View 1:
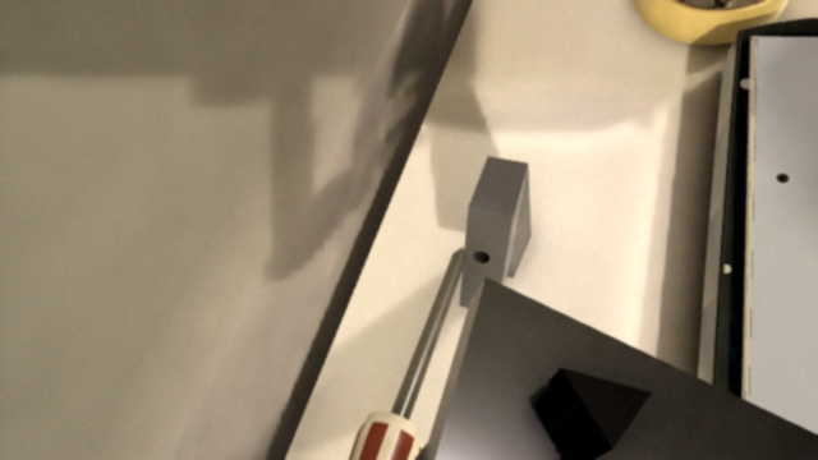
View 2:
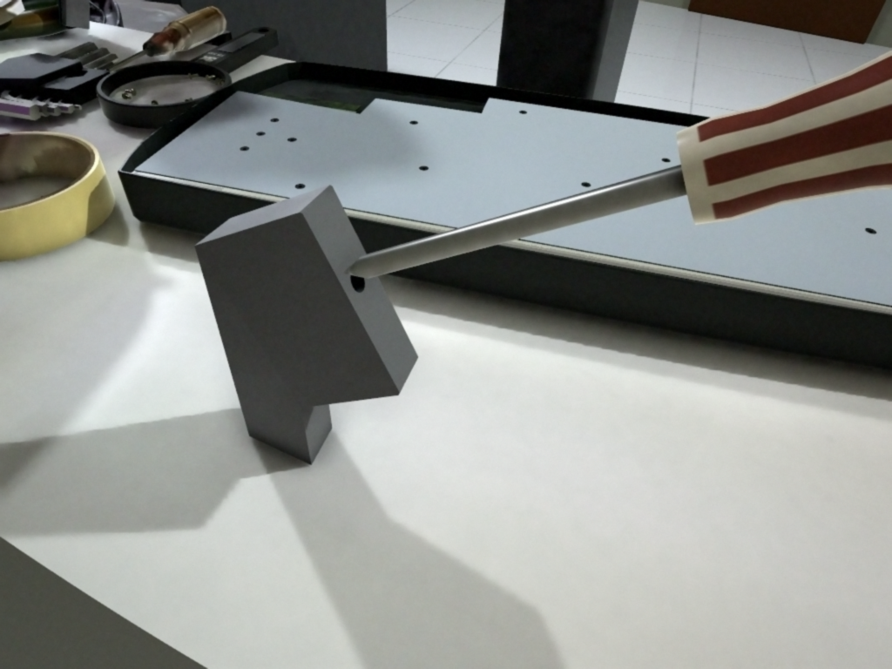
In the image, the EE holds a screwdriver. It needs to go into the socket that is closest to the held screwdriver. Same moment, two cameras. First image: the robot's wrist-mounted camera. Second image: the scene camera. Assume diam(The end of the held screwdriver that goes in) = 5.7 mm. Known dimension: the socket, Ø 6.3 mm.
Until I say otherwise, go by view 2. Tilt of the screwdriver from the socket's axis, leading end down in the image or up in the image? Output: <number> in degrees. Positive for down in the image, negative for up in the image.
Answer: 1

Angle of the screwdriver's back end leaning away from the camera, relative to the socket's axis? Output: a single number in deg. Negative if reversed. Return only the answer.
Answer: -1

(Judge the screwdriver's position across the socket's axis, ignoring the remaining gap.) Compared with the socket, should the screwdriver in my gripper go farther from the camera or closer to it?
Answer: It should go farther from the camera.

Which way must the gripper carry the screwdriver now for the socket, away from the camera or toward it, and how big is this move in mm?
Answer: Away from the camera, 9 mm.

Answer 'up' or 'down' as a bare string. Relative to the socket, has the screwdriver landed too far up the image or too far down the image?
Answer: up

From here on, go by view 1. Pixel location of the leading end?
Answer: (463, 245)

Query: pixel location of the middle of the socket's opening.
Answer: (481, 257)

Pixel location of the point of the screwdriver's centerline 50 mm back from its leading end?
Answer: (424, 347)

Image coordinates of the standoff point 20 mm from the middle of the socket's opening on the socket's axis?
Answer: (469, 294)

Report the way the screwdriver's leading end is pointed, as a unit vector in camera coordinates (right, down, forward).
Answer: [0.32, -0.62, 0.72]

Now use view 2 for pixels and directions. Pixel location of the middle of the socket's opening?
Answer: (357, 280)

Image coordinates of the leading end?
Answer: (342, 273)

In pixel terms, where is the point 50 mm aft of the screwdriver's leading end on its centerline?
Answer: (536, 220)

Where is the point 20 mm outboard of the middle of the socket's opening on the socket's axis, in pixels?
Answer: (425, 264)

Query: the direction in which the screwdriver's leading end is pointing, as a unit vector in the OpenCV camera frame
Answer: [-0.87, 0.17, 0.46]

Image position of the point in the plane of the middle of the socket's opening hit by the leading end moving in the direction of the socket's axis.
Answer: (335, 274)

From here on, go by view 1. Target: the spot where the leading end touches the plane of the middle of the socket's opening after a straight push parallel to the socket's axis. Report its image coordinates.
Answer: (464, 242)

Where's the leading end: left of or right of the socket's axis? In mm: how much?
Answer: Left, 8 mm

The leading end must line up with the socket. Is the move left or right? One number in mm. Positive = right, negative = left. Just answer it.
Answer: 8

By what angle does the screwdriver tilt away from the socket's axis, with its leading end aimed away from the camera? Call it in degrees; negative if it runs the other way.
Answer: 1
